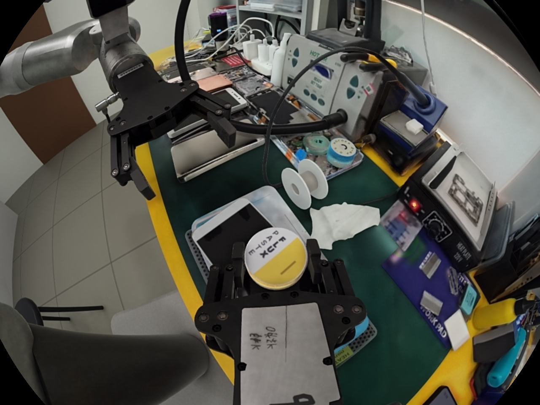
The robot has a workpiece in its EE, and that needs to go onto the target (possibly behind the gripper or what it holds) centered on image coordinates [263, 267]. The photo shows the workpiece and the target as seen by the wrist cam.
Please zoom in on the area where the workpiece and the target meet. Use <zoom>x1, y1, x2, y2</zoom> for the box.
<zoom>100, 105, 400, 405</zoom>
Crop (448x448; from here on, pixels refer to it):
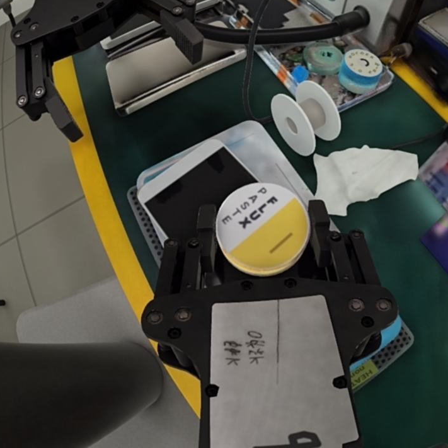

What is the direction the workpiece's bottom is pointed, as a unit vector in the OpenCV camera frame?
[0.01, 0.56, 0.83]

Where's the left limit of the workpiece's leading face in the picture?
(218, 233)

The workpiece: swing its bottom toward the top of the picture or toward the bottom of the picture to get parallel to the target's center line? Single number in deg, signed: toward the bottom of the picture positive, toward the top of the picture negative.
-2

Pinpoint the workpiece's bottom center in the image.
(262, 233)

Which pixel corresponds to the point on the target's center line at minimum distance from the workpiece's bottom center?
(244, 241)

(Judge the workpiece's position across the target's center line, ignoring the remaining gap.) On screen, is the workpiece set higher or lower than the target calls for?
higher

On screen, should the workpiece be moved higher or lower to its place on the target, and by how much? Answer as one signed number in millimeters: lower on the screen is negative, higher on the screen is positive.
-5 mm

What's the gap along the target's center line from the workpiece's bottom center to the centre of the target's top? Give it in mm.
Hard to tell when looking along the axis: probably 0 to 13 mm. A look from the side would settle it.

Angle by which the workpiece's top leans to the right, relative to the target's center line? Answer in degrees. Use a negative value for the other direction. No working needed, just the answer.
-1

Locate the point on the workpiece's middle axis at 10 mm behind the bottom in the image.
(263, 228)

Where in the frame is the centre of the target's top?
(244, 243)

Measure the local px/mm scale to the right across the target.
1.8

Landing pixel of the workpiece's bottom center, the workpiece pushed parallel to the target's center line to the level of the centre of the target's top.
(262, 235)

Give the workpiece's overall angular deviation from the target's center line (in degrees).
2 degrees

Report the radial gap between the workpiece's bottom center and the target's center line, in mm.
11 mm
